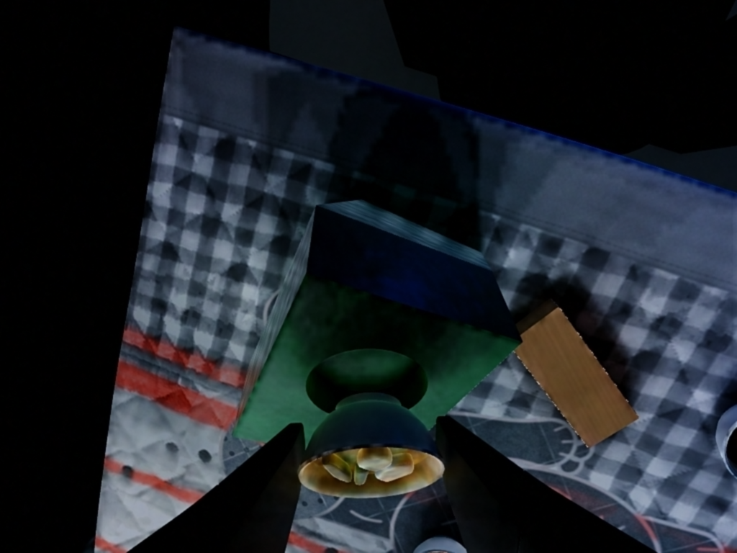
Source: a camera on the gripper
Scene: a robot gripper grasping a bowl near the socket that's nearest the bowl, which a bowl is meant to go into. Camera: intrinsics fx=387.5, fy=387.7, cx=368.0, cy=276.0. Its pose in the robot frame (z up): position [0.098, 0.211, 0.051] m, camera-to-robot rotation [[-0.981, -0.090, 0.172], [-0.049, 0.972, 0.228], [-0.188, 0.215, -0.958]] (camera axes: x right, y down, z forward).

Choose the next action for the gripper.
Tilt the bowl's back end 5° toward the camera, pivoting on its leading end. Then guide it straight in.
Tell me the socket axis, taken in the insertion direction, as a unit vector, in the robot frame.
[0.22, -0.45, -0.87]
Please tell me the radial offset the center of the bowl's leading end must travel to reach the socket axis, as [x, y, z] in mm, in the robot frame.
[0.2, -0.4, 0.3]
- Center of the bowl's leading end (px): (368, 408)
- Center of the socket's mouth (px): (367, 388)
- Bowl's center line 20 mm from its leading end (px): (371, 474)
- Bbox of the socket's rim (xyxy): [305, 348, 427, 420]
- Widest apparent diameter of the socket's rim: 122 px
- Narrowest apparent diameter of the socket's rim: 71 px
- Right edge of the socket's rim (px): (427, 385)
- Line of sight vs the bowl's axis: 64°
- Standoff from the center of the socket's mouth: 7 mm
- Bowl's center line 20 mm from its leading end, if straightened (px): (370, 472)
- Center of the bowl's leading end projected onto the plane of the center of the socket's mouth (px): (367, 388)
